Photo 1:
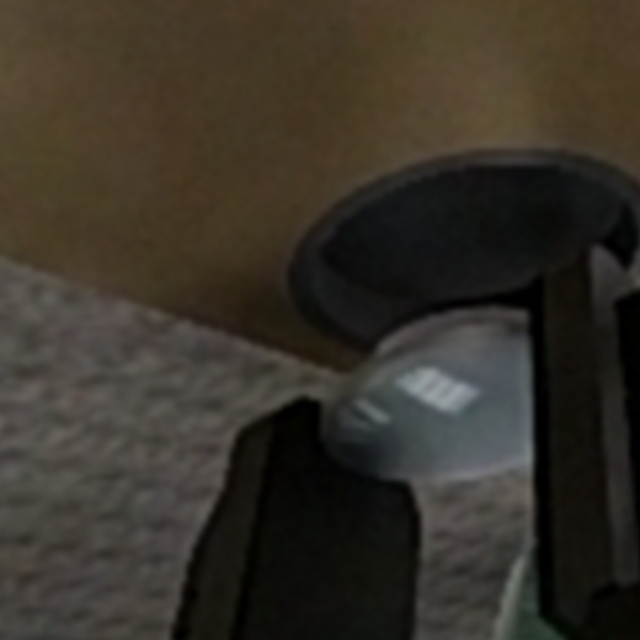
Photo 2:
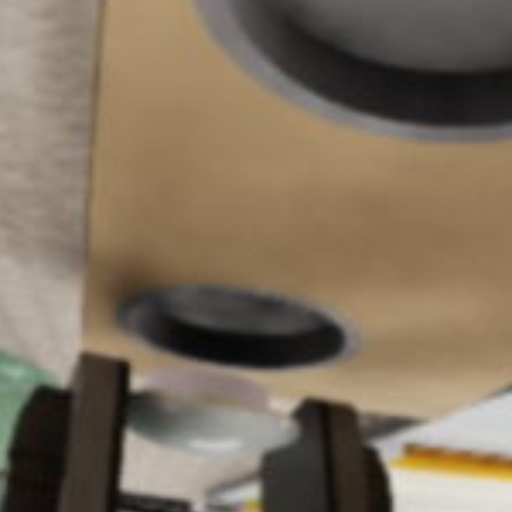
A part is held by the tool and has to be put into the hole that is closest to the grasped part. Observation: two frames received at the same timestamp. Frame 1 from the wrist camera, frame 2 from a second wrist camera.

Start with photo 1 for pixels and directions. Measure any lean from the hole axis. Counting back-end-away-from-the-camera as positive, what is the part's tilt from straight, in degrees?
2 degrees

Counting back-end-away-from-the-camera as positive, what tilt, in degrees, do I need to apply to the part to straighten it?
-2 degrees

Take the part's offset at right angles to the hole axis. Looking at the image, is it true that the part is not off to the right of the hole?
Yes

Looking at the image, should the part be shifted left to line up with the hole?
No

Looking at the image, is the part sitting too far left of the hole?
Yes

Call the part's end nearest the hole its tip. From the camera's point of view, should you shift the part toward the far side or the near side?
The near side

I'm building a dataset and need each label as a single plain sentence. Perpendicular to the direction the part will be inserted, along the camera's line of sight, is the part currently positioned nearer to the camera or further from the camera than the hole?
It is positioned further from the camera.
